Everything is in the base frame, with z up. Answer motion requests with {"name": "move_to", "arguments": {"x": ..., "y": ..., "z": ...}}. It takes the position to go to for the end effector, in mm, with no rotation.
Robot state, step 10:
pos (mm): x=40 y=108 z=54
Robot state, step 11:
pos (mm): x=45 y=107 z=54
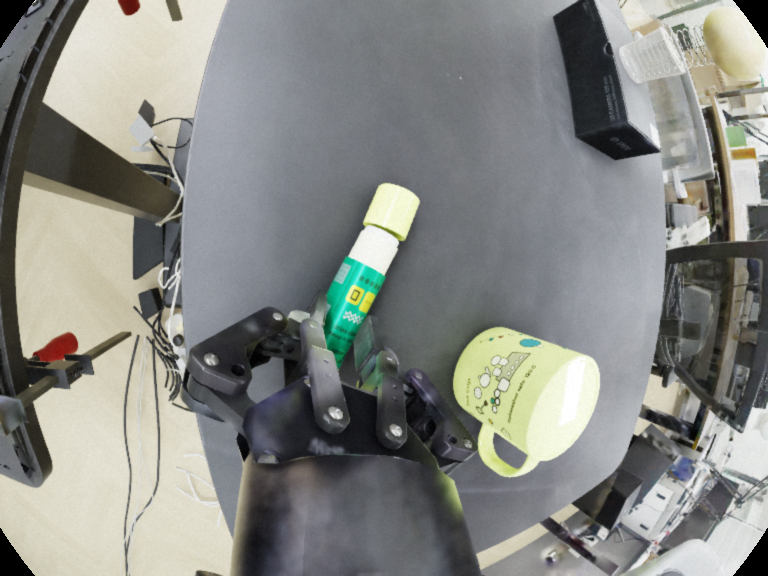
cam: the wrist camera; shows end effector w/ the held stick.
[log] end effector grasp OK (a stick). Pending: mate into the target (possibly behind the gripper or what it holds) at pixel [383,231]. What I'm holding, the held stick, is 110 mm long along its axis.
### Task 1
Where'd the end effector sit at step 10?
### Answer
x=40 y=108 z=54
